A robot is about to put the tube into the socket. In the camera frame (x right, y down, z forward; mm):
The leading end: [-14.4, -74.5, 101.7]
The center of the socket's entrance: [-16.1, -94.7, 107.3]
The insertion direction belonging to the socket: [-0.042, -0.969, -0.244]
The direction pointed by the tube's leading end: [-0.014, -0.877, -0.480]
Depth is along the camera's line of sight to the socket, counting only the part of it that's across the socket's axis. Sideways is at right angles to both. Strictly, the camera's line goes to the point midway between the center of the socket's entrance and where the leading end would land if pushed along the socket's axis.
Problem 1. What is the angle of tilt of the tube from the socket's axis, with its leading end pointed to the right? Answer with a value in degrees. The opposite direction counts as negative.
0
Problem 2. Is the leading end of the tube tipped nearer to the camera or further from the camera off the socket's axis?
Nearer
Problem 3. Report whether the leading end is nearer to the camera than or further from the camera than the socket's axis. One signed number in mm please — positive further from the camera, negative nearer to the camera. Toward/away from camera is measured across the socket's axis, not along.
-10.4
